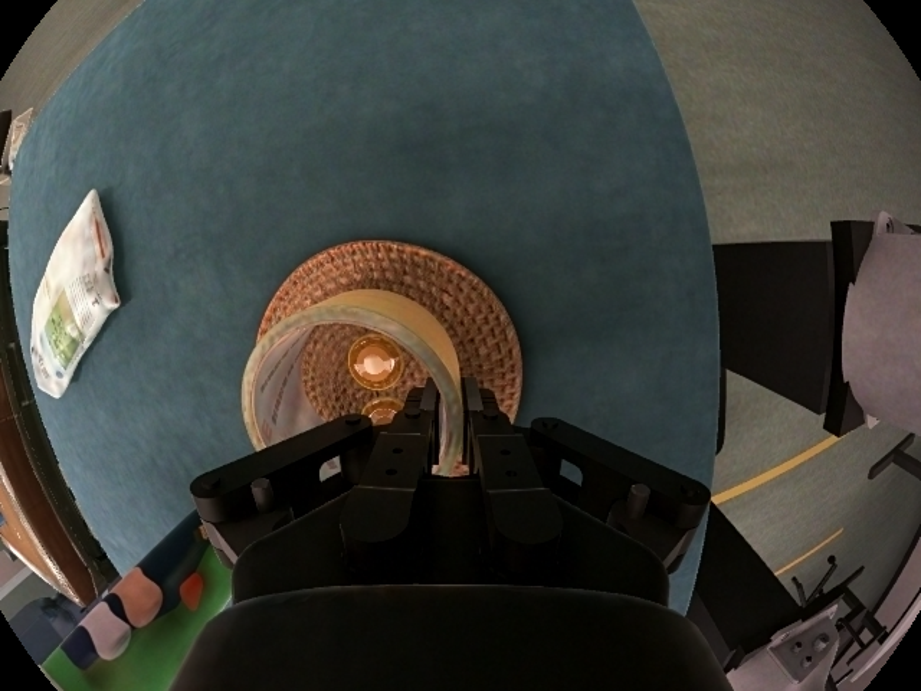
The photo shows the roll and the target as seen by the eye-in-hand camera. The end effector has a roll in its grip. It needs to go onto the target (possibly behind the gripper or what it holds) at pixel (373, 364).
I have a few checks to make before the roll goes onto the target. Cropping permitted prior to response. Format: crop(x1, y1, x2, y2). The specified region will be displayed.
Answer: crop(210, 240, 490, 520)
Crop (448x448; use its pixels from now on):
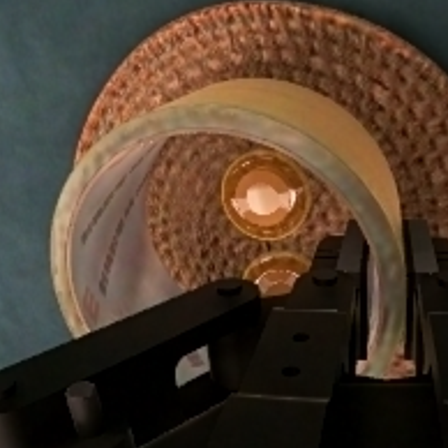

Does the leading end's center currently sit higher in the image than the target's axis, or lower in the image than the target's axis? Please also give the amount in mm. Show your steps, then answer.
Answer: Leading end at [258, 219], target at [262, 198]
Gap along the axis ≈ 5.0 mm
Pushed straight on, it lands at [263, 215]
Its miss has a component of 17.0 px down in the image
Scale that way ≈ 3.0 px/mm
Offset = 17.0 / 3.0 = 5.7 mm
Answer: lower, 5.7 mm

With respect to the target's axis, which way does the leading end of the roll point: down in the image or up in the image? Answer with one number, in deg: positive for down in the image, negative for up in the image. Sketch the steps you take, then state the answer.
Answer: Leading end at [258, 219]
30 mm back along its center line: [236, 257]
If it were straight, that would be at [228, 252]
The difference has a component of 5.3 px down in the image
At about 3.51 px/mm, that's 5.3 / 3.51 = 1.5 mm
Its tail end leans asin(1.5 / 30) = 3° that way, so its leading end points up in the image
Answer: -3

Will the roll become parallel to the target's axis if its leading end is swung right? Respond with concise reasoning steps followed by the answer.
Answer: Leading end at [258, 219]
30 mm back along its center line: [236, 257]
If it were straight, that would be at [228, 252]
The difference has a component of 8.0 px right
At about 3.49 px/mm, that's 8.0 / 3.49 = 2.3 mm
Its tail end leans asin(2.3 / 30) = 4° that way, so its leading end points left
Answer: yes
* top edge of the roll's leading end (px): [250, 77]
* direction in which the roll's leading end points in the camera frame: [-0.03, -0.26, 0.97]
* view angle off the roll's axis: 23°
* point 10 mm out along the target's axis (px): [253, 206]
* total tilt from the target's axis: 5°
